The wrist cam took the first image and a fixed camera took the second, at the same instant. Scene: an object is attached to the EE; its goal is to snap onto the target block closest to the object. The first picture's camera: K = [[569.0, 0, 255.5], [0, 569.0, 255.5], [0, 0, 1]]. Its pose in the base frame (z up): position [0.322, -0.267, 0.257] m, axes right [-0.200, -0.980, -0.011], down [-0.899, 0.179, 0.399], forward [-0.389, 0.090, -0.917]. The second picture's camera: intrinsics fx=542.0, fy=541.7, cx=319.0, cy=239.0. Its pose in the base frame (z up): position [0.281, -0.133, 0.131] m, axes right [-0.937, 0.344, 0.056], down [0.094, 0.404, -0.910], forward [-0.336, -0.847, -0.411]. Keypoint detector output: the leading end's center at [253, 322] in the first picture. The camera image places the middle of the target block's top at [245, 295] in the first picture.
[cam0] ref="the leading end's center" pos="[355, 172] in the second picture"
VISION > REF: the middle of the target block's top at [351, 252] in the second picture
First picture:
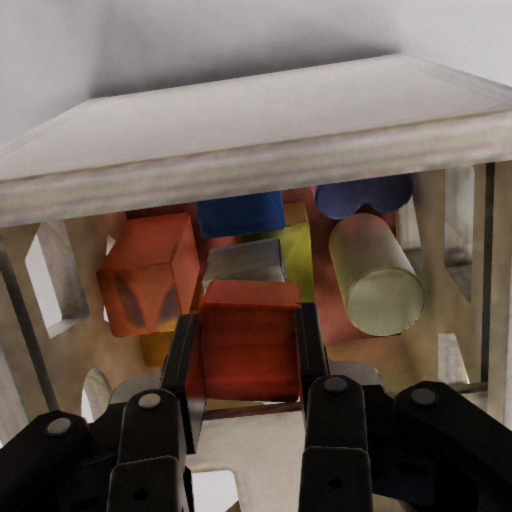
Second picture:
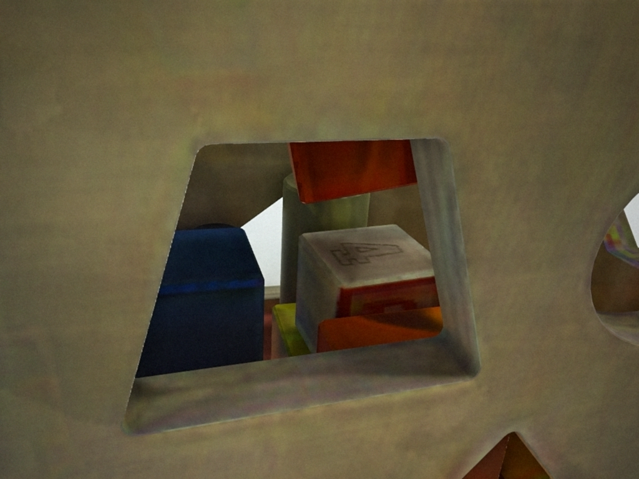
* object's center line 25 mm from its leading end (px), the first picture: [250, 350]
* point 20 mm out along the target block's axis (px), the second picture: [358, 174]
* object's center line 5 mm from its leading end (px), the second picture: [353, 151]
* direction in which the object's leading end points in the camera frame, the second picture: [0.14, 0.88, 0.45]
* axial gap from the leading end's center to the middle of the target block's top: 19.7 mm
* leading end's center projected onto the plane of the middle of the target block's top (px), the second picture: [349, 247]
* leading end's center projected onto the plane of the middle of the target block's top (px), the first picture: [253, 295]
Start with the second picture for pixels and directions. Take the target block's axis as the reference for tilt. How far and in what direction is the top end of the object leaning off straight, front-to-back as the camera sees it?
4° toward the camera
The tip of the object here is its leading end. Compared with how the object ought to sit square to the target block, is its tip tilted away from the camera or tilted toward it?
Away from the camera
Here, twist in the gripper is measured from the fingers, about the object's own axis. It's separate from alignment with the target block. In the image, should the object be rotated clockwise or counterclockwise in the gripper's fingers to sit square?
counterclockwise
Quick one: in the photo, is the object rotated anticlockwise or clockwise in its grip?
It's rotated clockwise in its grip.
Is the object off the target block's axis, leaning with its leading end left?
no
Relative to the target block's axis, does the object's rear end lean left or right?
left
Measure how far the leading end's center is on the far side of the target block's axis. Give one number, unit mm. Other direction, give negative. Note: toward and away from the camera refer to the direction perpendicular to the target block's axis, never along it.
+2.8
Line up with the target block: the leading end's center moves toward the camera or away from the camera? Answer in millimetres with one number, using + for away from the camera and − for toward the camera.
-2.8
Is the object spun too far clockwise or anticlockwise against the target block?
clockwise
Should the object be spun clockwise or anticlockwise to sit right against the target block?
anticlockwise
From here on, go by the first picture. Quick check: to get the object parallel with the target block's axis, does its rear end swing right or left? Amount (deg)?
right, 1 deg
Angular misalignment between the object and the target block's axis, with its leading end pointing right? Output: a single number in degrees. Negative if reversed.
+1
